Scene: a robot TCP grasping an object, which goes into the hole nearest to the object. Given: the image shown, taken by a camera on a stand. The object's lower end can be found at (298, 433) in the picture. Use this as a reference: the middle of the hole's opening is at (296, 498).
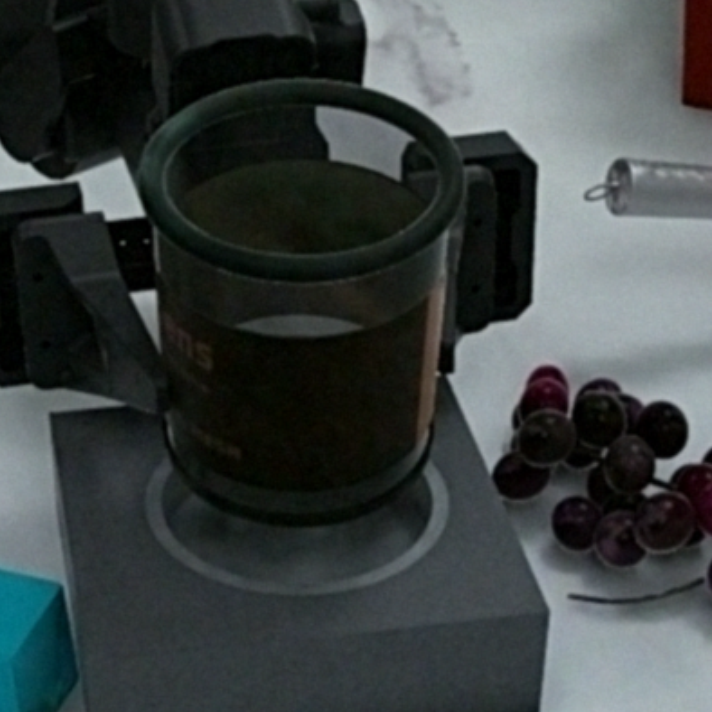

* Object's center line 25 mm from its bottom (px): (298, 372)
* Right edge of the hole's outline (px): (432, 499)
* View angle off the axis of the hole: 53°
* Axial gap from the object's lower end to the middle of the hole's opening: 25.4 mm
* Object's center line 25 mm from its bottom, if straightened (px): (298, 365)
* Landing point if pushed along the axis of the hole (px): (297, 499)
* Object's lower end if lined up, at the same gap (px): (297, 432)
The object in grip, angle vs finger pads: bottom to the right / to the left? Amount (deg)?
1° right
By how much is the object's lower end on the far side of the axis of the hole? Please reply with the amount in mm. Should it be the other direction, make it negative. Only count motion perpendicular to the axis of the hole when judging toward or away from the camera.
-0.4
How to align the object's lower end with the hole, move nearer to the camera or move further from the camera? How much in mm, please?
0.4 mm further
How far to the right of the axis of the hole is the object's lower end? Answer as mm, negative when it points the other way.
0.2
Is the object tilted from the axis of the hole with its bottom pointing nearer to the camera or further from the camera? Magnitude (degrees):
8° further
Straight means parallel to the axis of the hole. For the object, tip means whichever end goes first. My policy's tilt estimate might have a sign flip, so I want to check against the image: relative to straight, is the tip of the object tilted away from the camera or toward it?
The tip is tilted away from the camera.
